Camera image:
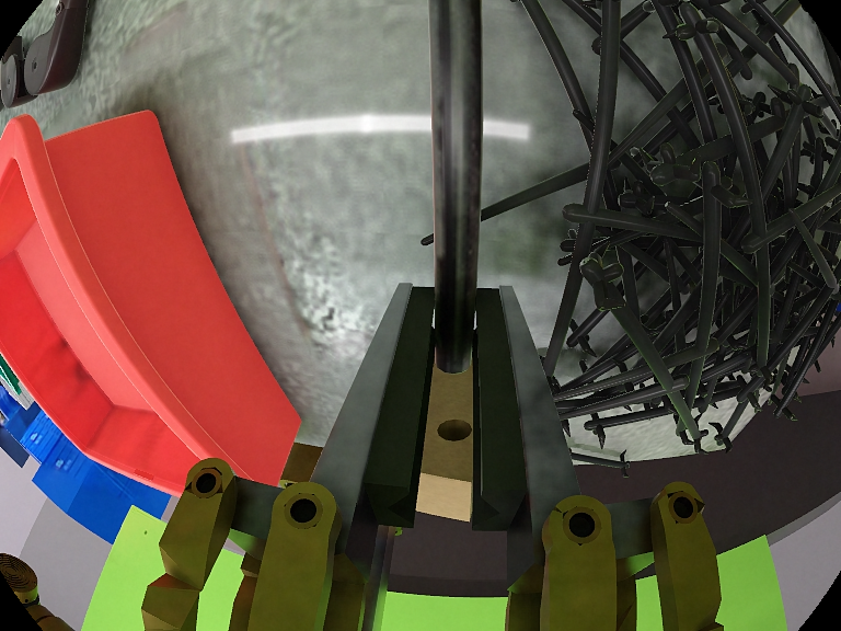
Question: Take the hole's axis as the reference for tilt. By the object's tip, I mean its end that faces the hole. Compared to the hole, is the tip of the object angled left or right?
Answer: Left.
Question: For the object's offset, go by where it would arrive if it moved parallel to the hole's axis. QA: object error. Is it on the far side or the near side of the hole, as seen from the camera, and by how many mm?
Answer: Far side, 4 mm
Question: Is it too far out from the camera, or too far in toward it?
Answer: Too far out from the camera, 4 mm.
